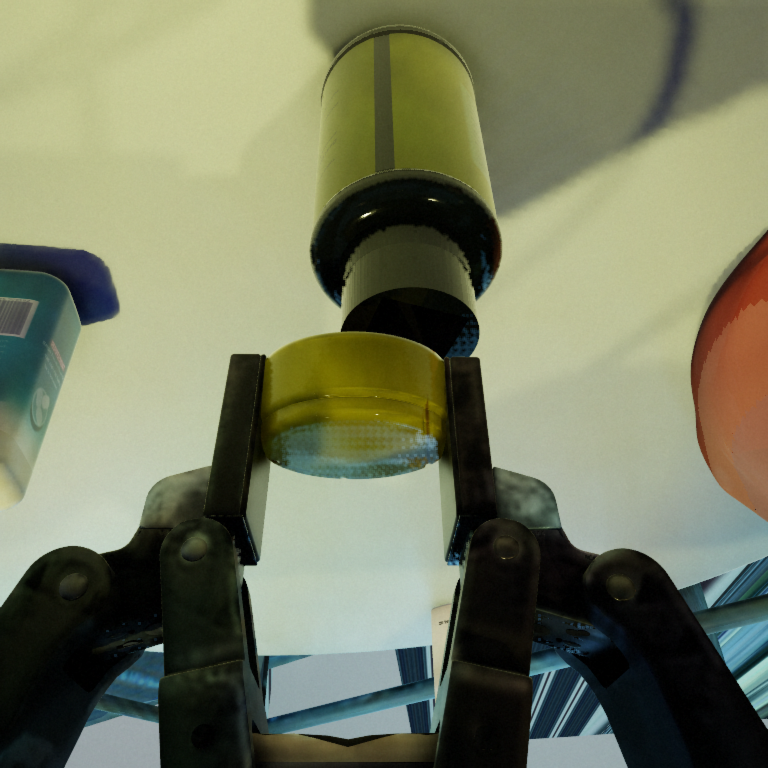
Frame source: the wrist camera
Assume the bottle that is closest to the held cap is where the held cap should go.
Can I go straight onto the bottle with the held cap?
No. Tilt the held cap's tail end 13 degrees towards the camera, pivoting on its leading end. Shift the held cap 12.5 mm right and 4.7 mm away from the camera. Then slide it straight on.
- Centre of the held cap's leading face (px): [354, 376]
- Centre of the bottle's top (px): [409, 337]
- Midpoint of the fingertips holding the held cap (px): [355, 380]
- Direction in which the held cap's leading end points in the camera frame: [-0.01, -0.91, 0.42]
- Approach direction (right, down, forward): [-0.02, -0.78, 0.62]
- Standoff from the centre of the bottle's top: 15.3 mm
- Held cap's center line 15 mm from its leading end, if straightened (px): [353, 434]
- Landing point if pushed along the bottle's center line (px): [355, 324]
